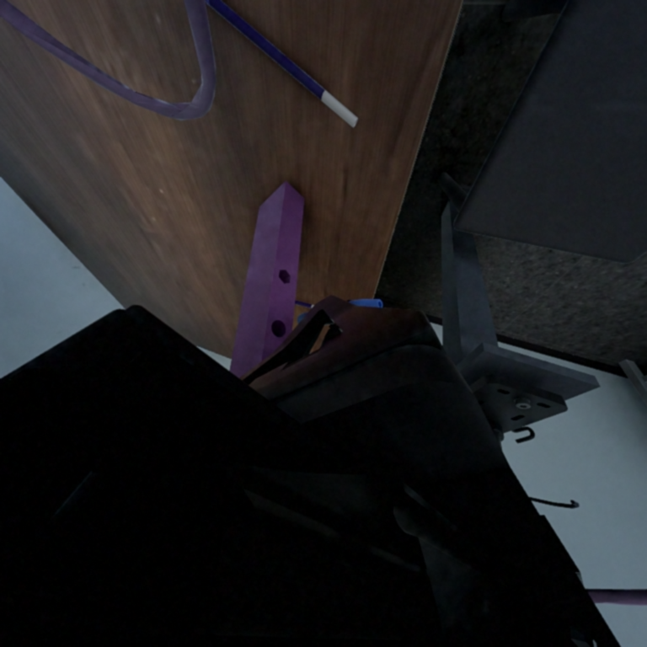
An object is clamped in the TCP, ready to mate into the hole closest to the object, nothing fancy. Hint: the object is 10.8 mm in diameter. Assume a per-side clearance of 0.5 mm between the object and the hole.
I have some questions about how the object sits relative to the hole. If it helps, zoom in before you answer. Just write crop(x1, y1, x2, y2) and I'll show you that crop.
crop(240, 270, 340, 370)
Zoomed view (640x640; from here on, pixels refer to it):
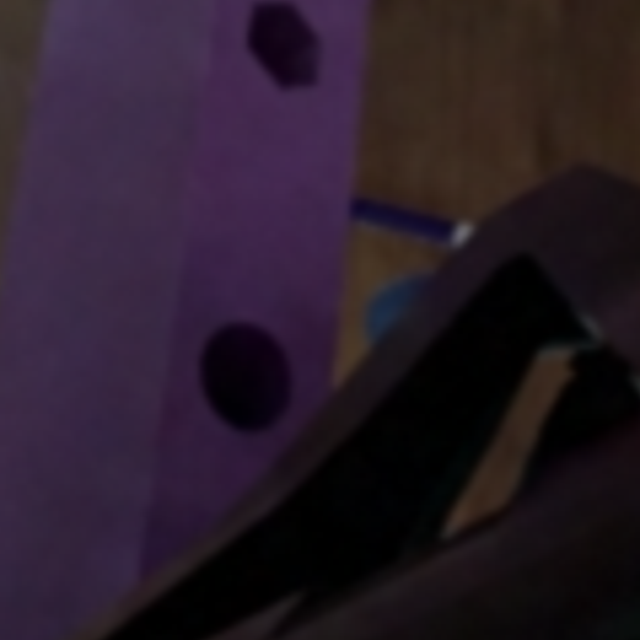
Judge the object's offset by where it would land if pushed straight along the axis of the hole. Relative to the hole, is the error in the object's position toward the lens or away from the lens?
Away from the lens
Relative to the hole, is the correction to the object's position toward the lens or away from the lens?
Toward the lens
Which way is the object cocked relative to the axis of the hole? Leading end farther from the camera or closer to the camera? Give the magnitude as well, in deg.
farther, 6°
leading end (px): (399, 325)
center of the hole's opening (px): (247, 376)
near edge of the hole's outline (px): (203, 390)
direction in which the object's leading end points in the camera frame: [-0.69, 0.12, 0.71]
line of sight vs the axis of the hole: 39°
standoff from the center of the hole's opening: 20 mm
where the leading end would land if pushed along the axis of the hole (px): (270, 365)
